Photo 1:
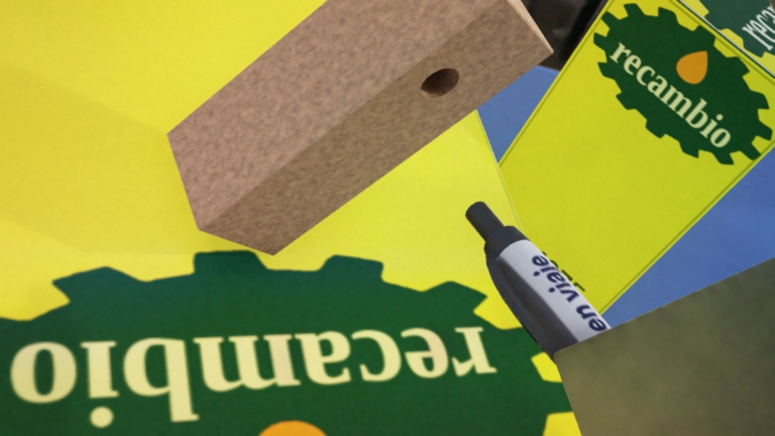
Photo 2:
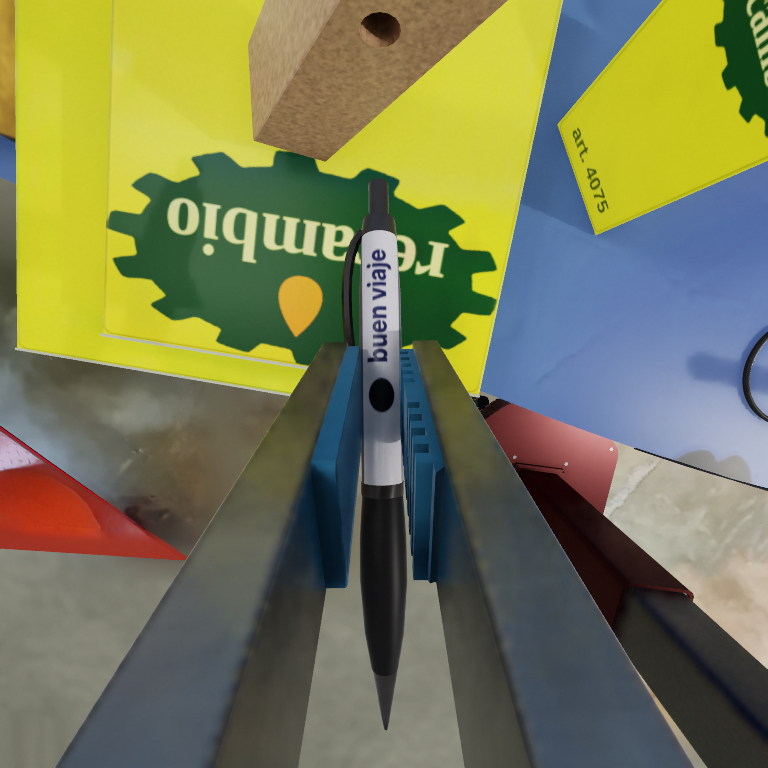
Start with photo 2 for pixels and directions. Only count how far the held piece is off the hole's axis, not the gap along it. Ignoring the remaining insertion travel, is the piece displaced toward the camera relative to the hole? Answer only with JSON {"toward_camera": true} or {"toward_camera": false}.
{"toward_camera": false}
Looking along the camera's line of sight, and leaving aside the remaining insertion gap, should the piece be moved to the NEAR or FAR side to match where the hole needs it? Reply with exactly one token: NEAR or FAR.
NEAR
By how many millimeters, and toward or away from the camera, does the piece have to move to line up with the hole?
8.8 mm toward the camera.
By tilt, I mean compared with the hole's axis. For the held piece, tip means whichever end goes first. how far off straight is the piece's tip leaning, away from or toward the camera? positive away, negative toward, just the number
+14°
